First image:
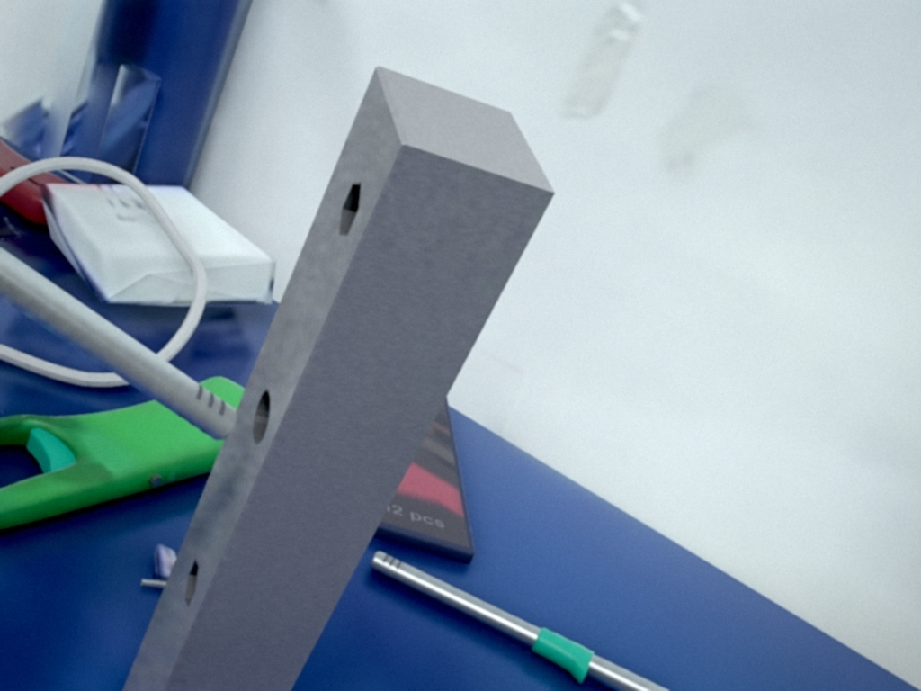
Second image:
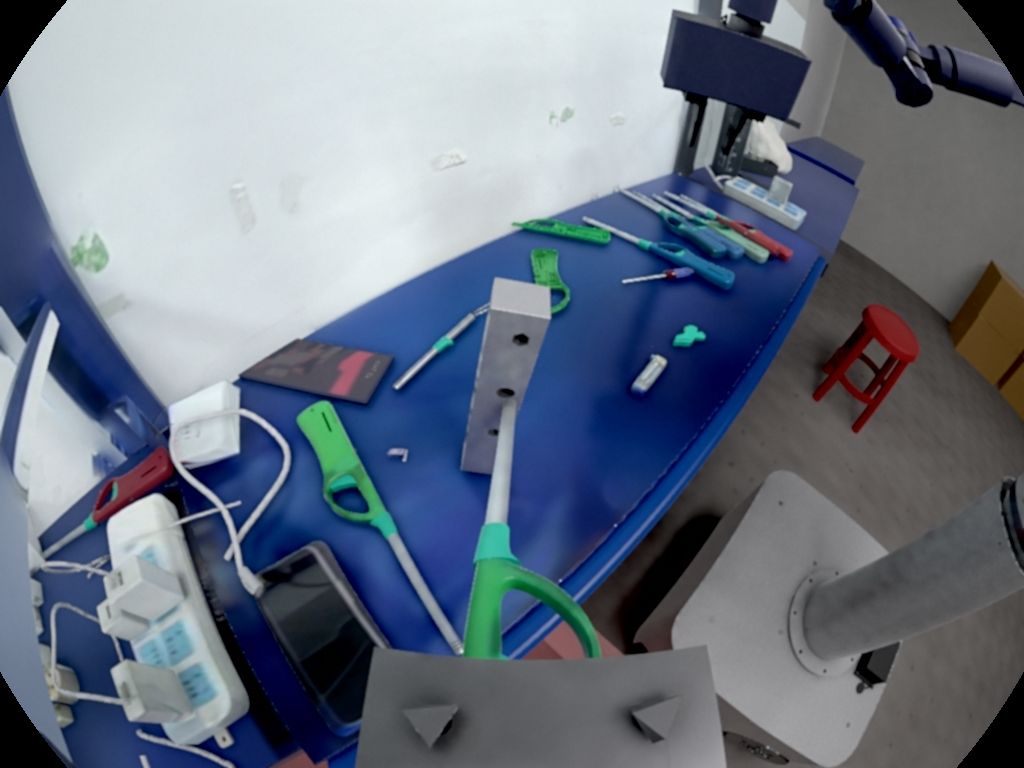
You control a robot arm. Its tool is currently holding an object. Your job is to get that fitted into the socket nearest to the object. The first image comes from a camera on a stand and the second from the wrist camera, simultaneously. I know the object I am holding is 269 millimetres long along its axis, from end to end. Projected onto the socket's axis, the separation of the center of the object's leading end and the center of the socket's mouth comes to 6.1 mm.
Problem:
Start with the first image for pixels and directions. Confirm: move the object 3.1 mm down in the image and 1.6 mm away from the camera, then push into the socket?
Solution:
Not yet. That move goes the wrong way. Tilt the object's tail end 20.2° down in the image and 12.8° away from the camera, pivoting on its leading end. Shift the object 3.1 mm up in the image and 1.6 mm away from the camera. Then slide it straight in.
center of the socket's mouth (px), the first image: [261, 417]
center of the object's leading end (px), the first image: [229, 427]
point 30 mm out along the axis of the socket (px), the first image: [102, 384]
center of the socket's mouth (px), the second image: [505, 392]
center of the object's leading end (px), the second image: [509, 402]
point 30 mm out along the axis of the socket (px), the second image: [503, 432]
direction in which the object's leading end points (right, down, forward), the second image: [0.02, -0.45, 0.89]
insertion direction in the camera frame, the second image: [0.05, -0.77, 0.64]
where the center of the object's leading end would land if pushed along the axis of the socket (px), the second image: [510, 395]
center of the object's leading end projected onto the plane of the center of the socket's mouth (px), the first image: [260, 433]
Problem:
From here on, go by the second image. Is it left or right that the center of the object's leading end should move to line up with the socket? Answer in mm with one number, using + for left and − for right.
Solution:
3.0
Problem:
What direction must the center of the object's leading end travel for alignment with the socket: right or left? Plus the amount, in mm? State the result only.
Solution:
3.0 mm left
